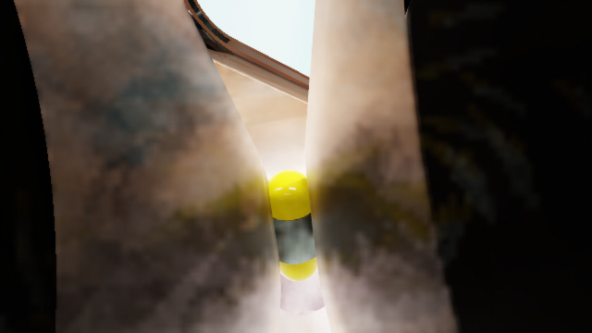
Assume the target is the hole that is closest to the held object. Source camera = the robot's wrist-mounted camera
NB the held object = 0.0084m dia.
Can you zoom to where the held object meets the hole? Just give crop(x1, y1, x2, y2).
crop(180, 73, 440, 333)
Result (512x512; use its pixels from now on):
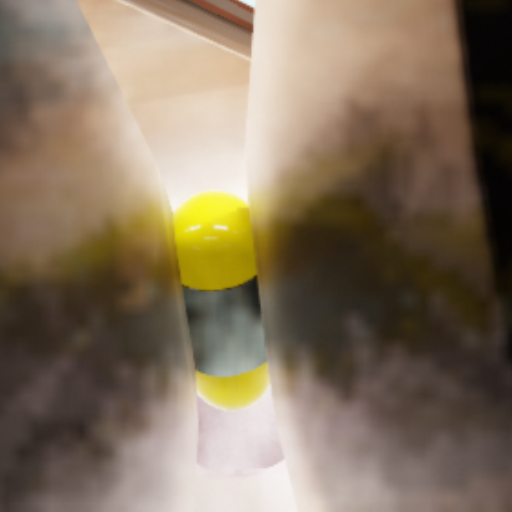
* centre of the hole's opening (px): [241, 423]
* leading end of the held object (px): [236, 399]
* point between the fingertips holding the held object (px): [215, 273]
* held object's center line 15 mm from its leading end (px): [218, 265]
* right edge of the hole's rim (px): [308, 414]
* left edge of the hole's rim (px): [174, 431]
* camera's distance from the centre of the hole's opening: 10.1 cm
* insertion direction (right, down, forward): [0.10, 0.86, 0.50]
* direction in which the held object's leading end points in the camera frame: [0.11, 0.86, 0.49]
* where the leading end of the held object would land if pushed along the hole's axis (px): [242, 447]
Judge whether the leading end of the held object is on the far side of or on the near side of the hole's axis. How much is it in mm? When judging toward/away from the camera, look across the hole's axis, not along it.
3.3 mm to the near side
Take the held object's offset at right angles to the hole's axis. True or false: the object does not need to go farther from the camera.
False
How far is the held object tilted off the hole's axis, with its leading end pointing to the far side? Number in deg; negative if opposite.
-0.6
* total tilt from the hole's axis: 0.8°
